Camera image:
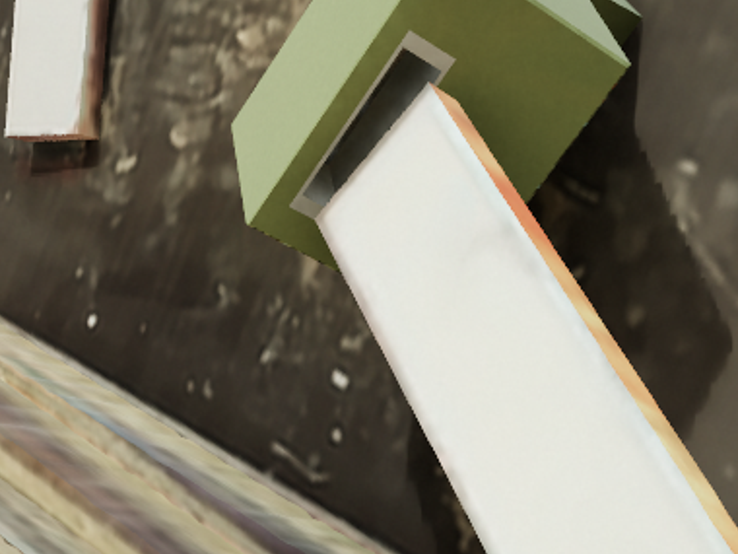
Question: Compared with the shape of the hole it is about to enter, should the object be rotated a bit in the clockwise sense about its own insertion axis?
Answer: No

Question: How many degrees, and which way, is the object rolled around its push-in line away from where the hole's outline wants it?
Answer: 5° clockwise.

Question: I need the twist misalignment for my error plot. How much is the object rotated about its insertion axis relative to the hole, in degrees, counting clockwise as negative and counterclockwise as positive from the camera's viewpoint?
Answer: -5°

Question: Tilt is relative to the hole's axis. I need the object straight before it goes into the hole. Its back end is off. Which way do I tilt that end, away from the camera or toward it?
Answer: Toward the camera.

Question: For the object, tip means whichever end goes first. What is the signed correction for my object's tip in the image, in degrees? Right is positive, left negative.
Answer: 8°

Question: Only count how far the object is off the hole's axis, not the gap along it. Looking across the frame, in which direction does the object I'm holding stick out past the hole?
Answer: To the right.
